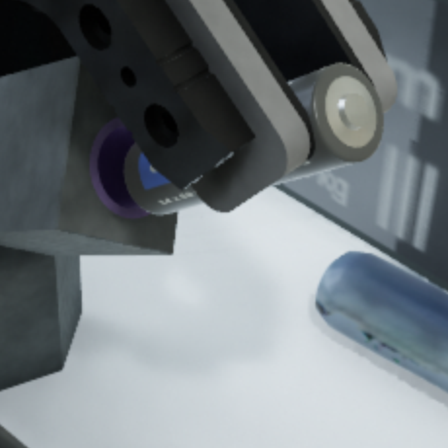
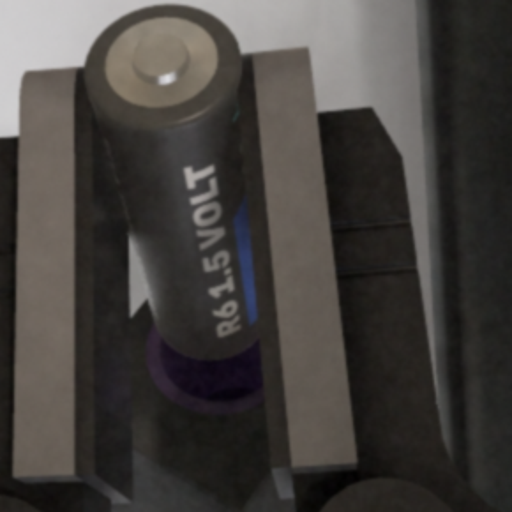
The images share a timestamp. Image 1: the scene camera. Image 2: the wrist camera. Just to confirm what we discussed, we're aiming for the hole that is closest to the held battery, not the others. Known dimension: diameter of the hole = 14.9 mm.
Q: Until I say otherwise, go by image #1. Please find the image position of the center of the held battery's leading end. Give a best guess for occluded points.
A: (154, 176)
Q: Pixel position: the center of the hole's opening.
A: (131, 167)
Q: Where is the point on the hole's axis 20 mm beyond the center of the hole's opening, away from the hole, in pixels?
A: (205, 158)
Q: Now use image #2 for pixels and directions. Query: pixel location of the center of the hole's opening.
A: (220, 346)
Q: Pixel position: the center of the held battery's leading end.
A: (211, 308)
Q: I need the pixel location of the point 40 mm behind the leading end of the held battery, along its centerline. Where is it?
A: (172, 116)
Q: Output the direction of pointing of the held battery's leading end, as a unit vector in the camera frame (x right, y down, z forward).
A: [0.16, 0.56, 0.81]
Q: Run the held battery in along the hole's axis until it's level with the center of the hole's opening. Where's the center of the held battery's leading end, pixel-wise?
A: (215, 330)
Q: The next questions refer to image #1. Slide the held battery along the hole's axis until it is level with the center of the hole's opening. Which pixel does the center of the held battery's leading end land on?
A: (138, 178)
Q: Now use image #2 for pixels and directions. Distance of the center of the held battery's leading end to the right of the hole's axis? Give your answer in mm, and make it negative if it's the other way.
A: 0
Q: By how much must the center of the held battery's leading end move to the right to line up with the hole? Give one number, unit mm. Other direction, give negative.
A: 0
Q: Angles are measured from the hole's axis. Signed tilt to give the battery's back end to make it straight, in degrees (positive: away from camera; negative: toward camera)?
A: +8°
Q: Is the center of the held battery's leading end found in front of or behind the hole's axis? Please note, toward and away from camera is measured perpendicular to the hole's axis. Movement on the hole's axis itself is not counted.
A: behind
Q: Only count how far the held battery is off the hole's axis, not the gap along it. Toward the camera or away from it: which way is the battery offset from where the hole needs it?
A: Away
